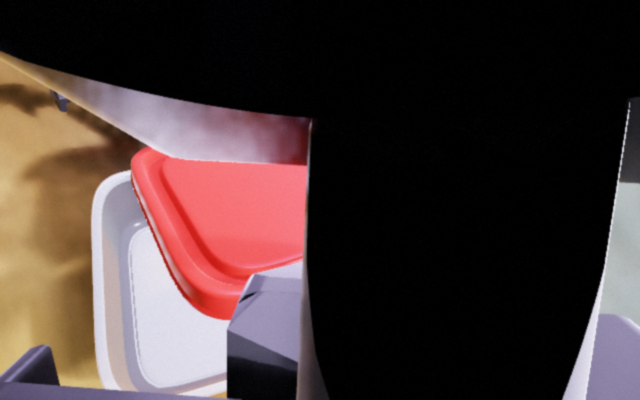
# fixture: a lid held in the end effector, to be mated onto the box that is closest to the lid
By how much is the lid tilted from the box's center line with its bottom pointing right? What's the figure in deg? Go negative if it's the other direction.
15
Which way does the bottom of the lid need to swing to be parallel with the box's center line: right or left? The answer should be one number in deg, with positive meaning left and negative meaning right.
15
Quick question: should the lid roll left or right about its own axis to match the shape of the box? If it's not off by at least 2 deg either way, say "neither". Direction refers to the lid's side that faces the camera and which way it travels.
Left
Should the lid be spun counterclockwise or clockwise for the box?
Clockwise
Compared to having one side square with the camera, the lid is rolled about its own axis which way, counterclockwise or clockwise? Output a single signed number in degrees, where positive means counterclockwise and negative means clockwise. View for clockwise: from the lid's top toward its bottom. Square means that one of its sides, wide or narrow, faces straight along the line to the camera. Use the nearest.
25
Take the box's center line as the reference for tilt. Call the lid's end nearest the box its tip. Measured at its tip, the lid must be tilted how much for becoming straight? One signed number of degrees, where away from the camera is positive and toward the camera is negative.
+21°
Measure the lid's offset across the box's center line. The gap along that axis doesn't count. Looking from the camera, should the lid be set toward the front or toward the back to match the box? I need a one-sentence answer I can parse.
It should be set toward the front.
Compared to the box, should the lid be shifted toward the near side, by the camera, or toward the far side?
Toward the near side, 19 mm.
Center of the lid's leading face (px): (264, 195)
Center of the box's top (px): (203, 259)
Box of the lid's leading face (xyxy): [120, 131, 448, 346]
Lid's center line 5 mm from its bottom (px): (264, 187)
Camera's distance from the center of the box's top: 24.3 cm
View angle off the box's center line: 27 deg
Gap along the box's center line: 53 mm
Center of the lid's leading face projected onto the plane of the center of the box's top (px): (247, 242)
